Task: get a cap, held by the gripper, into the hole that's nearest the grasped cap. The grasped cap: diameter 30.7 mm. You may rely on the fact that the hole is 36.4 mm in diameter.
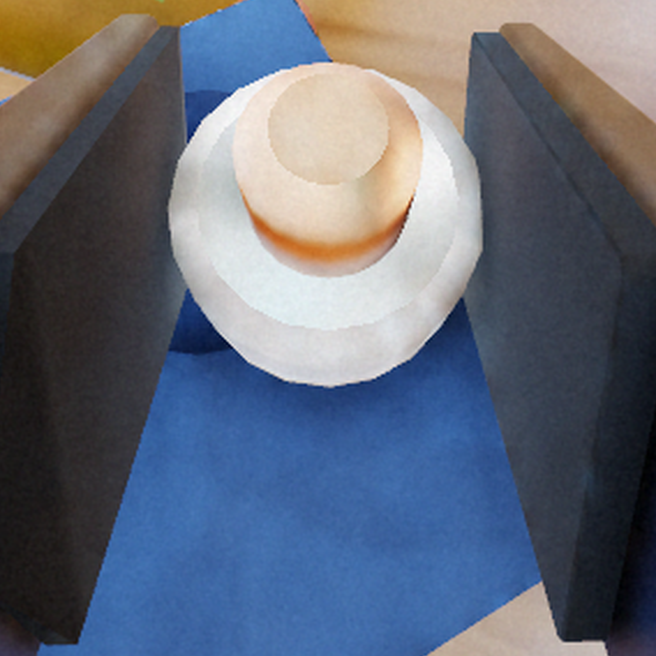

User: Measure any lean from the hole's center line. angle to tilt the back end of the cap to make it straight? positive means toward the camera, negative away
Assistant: -2°

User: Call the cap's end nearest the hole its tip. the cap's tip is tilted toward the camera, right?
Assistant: no

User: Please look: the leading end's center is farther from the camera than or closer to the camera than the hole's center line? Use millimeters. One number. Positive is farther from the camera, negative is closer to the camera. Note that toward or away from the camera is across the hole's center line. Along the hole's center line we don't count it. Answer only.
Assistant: -11.3

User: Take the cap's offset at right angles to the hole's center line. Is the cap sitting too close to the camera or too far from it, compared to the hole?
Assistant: Too close

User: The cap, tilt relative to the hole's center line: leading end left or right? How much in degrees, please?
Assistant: right, 1°
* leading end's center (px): (328, 251)
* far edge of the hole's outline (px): (184, 91)
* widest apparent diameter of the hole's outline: 286 px
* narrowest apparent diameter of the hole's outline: 260 px
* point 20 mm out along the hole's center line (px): (180, 150)
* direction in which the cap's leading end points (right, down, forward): [-0.05, 0.33, 0.94]
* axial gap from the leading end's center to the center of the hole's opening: 10.1 mm
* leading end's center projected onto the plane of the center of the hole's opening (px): (327, 275)
